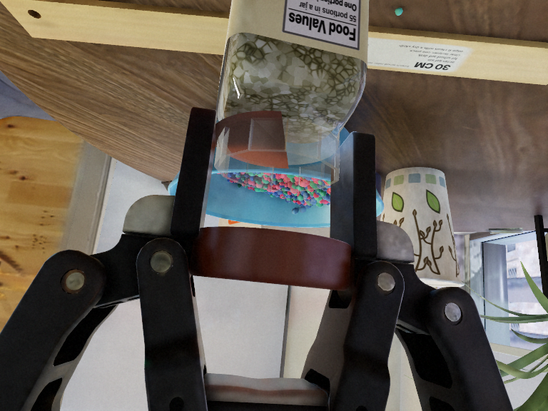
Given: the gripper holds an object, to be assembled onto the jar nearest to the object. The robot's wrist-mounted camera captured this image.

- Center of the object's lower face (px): (272,239)
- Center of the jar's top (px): (277,173)
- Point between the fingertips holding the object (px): (280,128)
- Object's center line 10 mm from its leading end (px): (268,275)
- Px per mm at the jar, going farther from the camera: 1.1
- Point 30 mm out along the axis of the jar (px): (269,271)
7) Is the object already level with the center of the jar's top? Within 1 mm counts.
No
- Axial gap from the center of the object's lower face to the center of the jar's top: 21.3 mm
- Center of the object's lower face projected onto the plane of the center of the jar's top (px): (278,169)
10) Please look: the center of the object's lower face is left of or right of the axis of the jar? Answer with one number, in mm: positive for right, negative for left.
+0.1
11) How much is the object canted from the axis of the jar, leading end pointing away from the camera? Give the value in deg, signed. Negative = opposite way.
-2.2
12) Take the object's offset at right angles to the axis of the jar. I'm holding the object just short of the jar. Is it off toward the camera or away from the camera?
It's off toward the camera.
